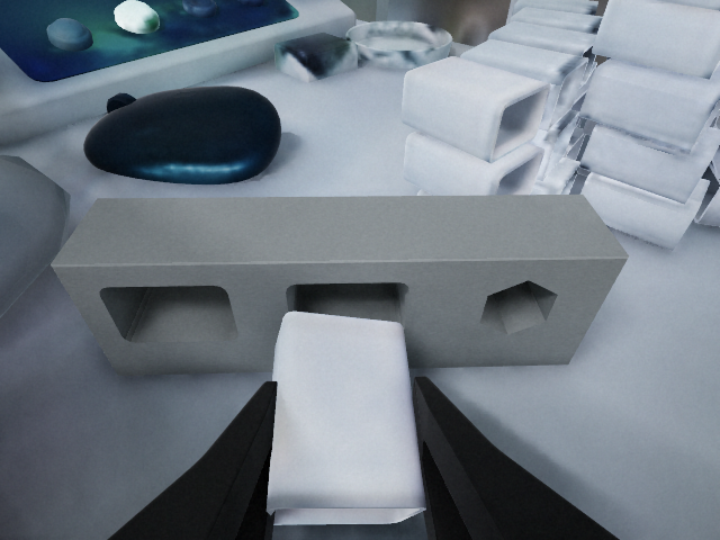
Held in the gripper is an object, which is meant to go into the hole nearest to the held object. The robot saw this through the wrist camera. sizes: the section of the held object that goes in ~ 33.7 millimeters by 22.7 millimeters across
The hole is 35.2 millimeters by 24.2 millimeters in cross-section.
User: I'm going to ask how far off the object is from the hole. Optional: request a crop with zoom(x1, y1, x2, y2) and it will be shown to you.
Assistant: zoom(140, 210, 470, 540)
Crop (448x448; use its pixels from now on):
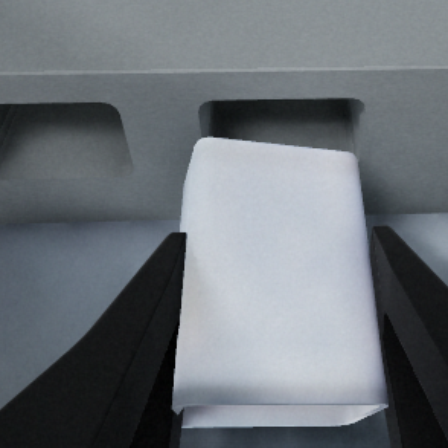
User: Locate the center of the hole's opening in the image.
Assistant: (282, 138)
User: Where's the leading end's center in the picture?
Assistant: (268, 169)
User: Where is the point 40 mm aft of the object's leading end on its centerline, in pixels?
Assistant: (271, 378)
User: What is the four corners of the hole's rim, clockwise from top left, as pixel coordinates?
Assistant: (196, 100), (367, 97), (357, 172), (206, 175)
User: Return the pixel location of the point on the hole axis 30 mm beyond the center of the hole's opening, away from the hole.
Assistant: (285, 261)
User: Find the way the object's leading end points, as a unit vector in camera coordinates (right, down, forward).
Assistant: [-0.04, -0.80, 0.60]
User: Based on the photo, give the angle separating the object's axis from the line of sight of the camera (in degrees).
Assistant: 61 deg
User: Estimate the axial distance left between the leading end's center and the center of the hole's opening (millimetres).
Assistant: 8.1 mm
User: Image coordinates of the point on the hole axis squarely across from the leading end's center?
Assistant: (283, 167)
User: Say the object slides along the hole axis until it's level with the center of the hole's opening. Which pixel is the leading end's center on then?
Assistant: (268, 140)
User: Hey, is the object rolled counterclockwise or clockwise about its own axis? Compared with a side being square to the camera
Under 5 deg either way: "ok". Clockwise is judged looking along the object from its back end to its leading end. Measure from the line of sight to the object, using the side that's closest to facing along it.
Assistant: clockwise
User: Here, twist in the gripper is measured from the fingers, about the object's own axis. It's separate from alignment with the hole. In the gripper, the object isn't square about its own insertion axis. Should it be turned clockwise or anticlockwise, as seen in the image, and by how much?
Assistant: anticlockwise, 14°
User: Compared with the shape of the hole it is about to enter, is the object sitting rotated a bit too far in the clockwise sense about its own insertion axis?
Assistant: Yes
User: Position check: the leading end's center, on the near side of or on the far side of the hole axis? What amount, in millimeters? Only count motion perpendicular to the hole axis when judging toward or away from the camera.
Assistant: far side, 0.5 mm
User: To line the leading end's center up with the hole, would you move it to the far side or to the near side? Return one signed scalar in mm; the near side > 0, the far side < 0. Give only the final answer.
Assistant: 0.5
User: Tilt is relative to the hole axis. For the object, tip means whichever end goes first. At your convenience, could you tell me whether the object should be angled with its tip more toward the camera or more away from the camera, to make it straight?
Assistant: Away
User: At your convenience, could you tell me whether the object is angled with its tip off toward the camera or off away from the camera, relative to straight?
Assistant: Toward
